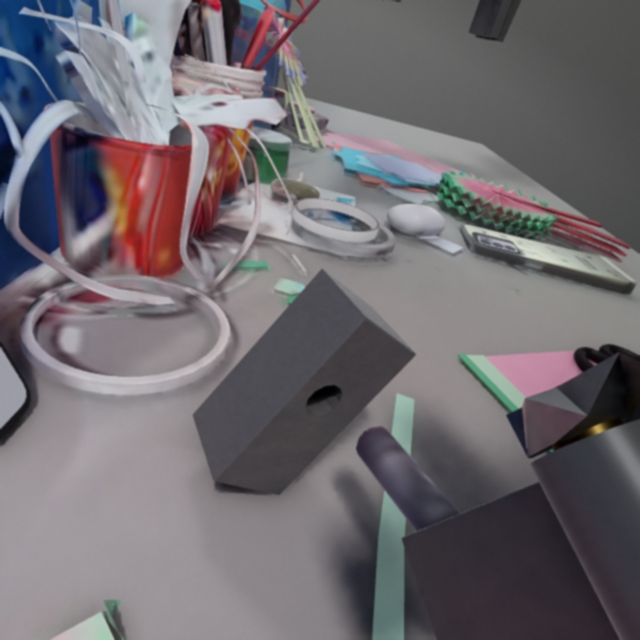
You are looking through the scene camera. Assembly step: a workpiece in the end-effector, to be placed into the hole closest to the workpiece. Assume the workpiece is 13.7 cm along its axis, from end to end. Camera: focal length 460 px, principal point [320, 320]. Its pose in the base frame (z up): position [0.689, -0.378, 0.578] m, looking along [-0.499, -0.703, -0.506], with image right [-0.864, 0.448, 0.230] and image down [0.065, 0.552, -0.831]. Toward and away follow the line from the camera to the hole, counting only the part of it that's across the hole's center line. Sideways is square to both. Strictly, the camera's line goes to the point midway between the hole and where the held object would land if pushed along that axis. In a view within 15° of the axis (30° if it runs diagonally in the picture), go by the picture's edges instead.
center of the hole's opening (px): [324, 400]
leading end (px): [369, 437]
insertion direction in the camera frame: [-0.42, -0.55, 0.72]
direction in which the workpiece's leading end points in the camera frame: [-0.43, -0.45, 0.78]
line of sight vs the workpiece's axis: 53 degrees
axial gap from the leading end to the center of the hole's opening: 18 mm
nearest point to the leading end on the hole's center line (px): [350, 442]

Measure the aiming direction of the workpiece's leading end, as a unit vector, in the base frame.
[-0.05, -0.99, -0.12]

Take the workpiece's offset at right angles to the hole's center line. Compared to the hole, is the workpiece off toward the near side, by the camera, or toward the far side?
Toward the far side, 4 mm.

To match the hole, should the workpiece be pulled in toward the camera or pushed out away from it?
Pulled in

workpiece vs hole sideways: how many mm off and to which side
5 mm, right

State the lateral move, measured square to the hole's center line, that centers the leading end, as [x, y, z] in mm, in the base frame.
[6.4, -0.2, -0.4]

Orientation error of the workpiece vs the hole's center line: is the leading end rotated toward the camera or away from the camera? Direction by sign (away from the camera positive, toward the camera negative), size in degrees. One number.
6

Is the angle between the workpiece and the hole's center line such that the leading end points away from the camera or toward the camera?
away

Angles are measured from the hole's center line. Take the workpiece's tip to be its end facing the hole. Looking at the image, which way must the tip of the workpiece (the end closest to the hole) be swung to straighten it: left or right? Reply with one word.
right

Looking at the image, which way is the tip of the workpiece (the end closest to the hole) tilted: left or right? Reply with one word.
left
